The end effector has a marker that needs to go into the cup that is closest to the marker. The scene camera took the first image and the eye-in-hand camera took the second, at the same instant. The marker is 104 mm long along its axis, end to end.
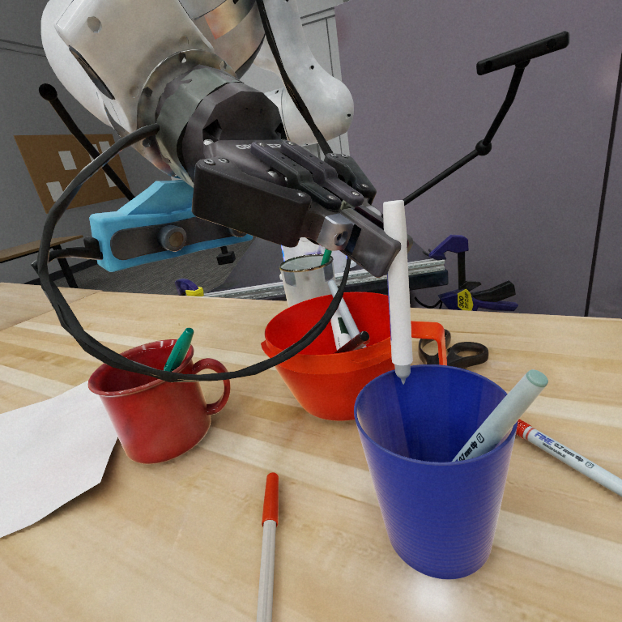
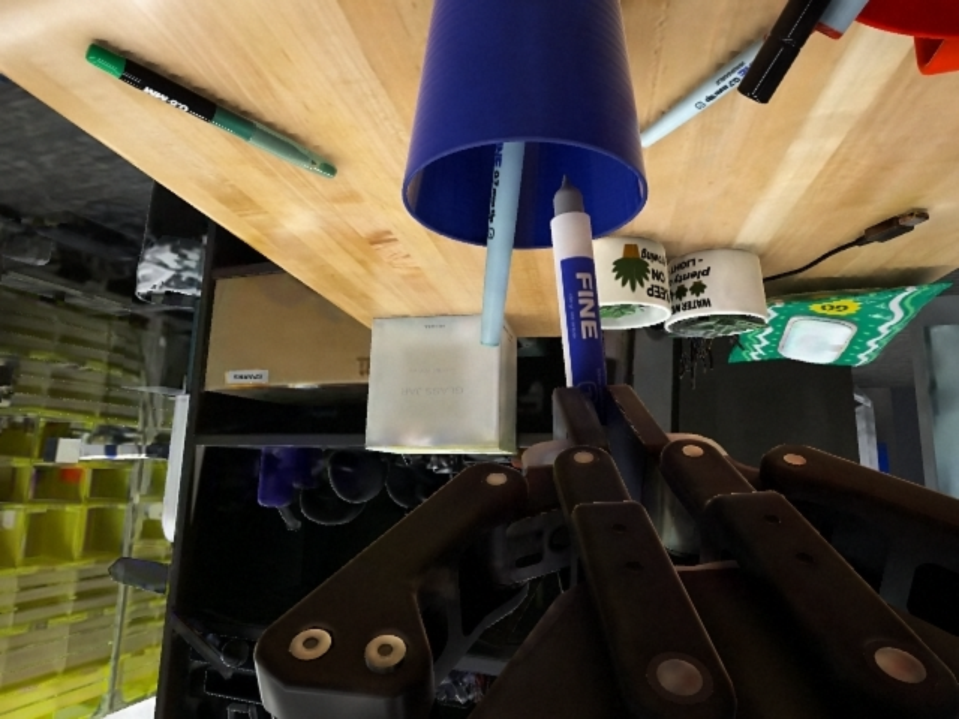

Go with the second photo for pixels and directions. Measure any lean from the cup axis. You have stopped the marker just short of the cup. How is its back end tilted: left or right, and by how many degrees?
Right, 4.8°
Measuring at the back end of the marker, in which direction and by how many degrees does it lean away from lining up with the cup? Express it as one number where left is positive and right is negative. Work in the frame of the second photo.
-4.8°
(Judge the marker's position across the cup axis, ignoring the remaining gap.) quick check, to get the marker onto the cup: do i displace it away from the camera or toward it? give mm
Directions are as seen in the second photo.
away from the camera, 20.0 mm
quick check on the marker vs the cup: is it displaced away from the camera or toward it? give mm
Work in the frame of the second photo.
toward the camera, 20.0 mm
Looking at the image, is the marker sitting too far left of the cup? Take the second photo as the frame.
No
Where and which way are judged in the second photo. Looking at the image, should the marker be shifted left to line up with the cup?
Yes
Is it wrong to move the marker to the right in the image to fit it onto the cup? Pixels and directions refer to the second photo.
Yes
